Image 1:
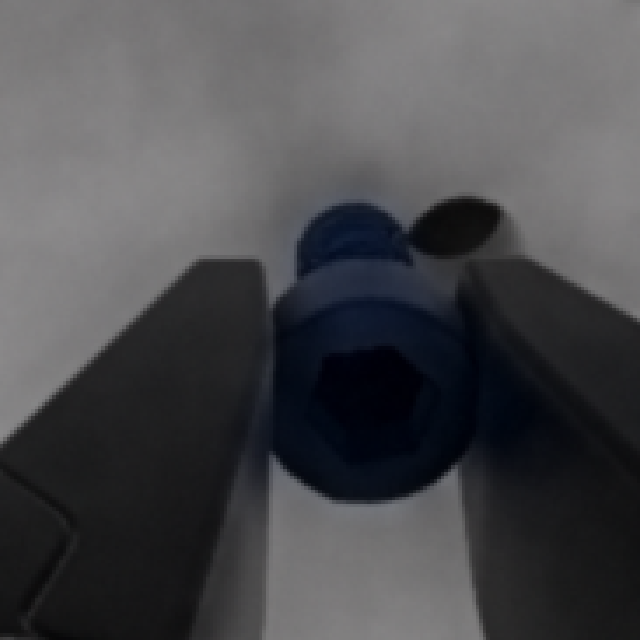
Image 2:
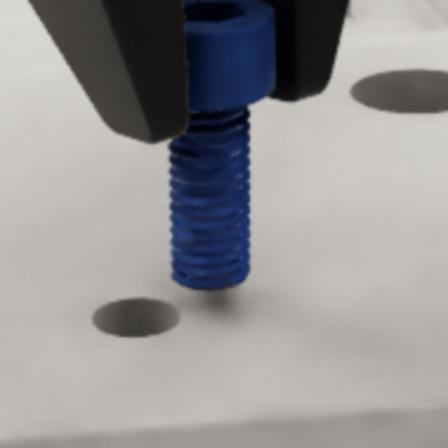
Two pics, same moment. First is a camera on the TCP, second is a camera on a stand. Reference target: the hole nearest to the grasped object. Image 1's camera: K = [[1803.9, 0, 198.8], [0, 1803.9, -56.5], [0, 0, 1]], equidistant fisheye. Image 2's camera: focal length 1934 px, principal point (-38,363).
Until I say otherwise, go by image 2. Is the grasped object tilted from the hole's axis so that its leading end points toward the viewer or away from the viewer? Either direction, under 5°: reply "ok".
ok
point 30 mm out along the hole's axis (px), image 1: (515,415)
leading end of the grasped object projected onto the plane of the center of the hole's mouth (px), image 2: (211,300)
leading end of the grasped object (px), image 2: (210,276)
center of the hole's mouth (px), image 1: (464,258)
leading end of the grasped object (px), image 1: (352,255)
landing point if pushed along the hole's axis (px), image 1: (351,243)
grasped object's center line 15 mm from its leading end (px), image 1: (361,326)
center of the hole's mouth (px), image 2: (136,316)
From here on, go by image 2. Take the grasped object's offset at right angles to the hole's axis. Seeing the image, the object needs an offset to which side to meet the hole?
The left
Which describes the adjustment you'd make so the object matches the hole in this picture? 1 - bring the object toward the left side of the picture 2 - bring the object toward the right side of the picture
1
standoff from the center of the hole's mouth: 2.8 mm
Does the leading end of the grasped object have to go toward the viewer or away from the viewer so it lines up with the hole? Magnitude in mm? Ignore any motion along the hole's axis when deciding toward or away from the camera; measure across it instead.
3.2 mm toward
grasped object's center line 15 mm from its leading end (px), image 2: (208,139)
